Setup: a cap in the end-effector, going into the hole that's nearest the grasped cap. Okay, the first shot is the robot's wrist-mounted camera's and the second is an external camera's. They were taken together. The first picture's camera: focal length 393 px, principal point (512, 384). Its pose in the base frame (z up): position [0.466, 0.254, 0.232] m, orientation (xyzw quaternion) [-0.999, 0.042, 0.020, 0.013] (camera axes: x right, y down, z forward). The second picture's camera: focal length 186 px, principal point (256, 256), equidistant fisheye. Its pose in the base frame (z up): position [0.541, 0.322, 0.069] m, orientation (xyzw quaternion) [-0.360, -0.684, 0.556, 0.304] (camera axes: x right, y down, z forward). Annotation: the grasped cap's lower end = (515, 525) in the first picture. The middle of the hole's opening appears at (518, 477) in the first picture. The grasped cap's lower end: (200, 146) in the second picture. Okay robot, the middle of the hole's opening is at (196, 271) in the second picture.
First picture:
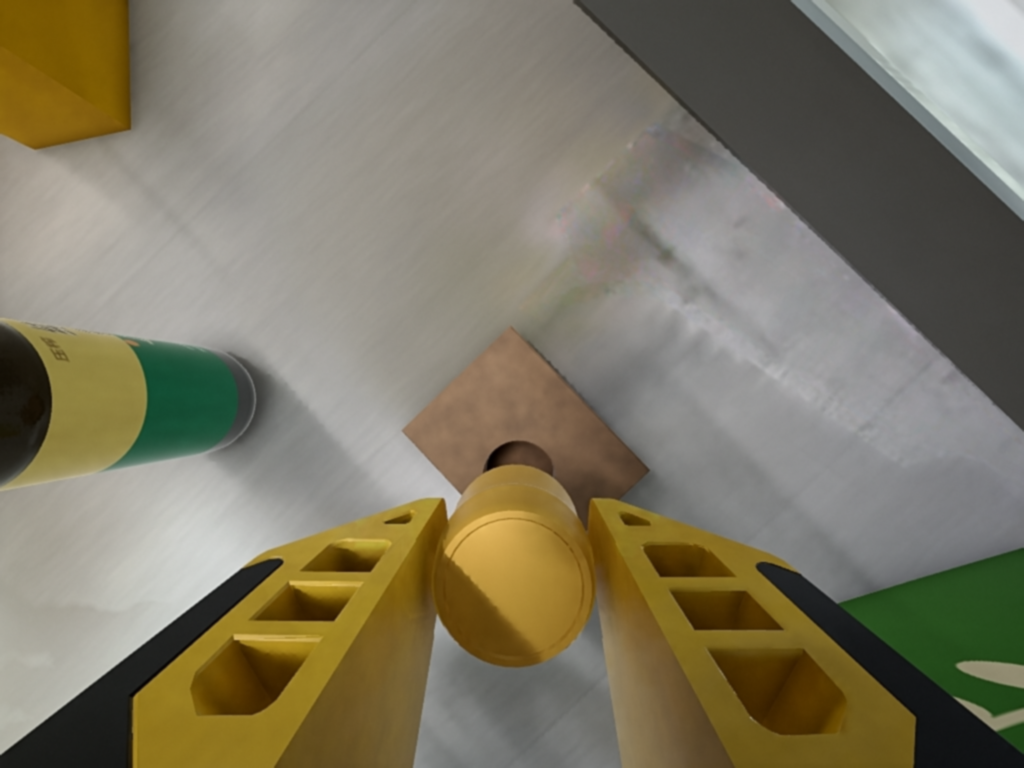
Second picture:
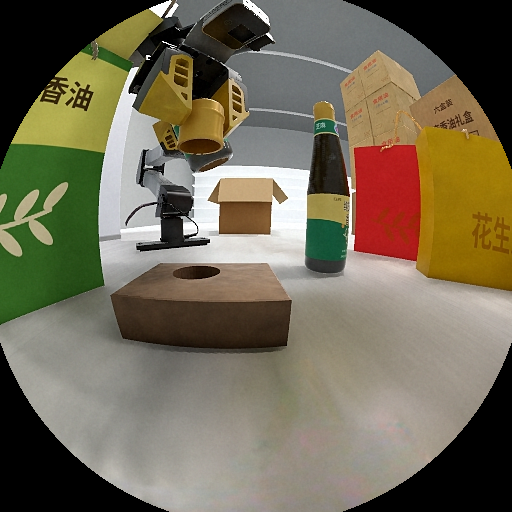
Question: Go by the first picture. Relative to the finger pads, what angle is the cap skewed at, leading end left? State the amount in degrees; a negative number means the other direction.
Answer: 1

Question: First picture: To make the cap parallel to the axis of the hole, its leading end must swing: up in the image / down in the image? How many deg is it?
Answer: 1° down

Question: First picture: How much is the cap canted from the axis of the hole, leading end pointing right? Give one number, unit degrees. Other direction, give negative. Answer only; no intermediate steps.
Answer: -1

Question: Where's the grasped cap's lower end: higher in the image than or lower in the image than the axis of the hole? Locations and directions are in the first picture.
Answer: Higher

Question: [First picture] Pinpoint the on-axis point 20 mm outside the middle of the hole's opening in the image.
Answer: (517, 486)

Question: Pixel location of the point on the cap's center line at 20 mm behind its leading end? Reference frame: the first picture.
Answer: (514, 557)

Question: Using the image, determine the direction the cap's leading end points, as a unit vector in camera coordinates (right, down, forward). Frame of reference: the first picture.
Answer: [0.02, 0.01, 1.00]

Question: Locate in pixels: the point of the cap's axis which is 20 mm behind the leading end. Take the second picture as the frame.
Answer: (201, 123)

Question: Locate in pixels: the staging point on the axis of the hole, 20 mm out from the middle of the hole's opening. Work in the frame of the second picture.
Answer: (194, 245)

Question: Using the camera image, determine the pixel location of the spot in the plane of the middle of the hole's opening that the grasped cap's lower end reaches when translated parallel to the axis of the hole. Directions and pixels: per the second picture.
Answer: (199, 273)

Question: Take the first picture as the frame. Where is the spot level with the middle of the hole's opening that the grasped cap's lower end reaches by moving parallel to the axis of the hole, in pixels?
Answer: (521, 464)

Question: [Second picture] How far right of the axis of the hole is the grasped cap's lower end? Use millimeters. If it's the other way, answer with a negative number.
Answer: 2.4

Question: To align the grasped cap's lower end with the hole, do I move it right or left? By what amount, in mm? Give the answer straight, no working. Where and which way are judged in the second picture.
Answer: 2.4 mm left

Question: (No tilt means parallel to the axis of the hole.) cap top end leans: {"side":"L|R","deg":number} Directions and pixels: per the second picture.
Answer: {"side":"L","deg":2}

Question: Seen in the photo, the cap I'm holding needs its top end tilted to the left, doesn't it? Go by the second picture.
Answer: No

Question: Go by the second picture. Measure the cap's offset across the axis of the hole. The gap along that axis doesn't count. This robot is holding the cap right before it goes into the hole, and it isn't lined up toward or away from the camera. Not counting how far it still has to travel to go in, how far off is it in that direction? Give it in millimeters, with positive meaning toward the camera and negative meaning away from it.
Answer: +5.8 mm

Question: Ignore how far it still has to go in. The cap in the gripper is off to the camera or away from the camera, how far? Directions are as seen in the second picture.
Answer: To the camera, 5.8 mm.
